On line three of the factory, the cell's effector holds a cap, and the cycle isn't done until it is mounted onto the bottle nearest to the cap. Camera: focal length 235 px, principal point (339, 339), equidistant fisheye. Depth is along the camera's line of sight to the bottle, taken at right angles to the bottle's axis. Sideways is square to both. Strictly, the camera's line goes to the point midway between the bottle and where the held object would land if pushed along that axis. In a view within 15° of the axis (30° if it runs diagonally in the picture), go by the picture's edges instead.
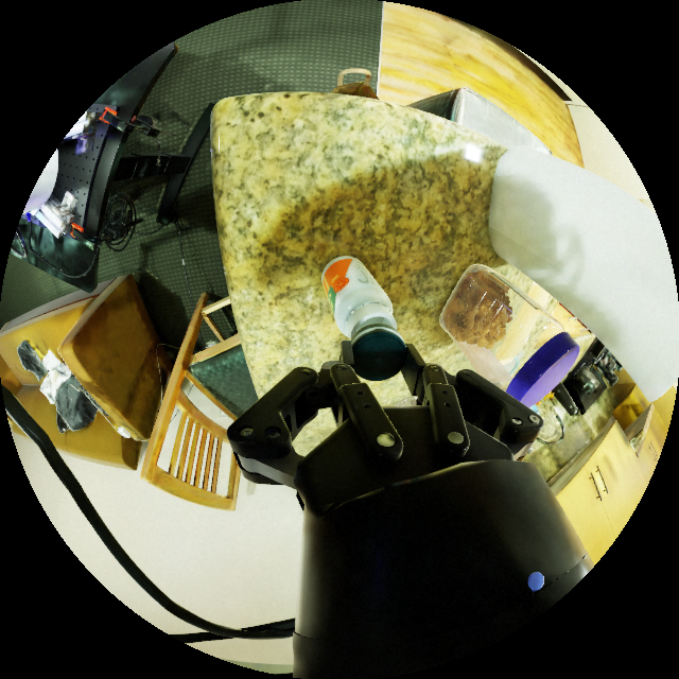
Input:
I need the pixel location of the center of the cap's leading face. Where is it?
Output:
(376, 348)
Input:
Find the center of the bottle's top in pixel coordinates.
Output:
(374, 333)
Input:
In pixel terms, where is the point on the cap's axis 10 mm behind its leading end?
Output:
(378, 355)
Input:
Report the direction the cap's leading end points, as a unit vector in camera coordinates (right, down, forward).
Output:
[0.01, -0.50, 0.87]
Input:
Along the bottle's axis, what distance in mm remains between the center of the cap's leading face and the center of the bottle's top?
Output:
16 mm
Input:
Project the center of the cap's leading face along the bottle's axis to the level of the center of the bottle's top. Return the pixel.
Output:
(369, 334)
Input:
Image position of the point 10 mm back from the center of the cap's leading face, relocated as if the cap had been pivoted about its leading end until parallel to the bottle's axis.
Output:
(380, 357)
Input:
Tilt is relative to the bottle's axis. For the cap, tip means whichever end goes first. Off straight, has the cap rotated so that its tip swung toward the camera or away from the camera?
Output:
Away from the camera
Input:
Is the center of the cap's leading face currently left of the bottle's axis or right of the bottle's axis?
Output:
left
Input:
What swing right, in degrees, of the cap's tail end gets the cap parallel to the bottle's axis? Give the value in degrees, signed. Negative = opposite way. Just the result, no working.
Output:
6.2
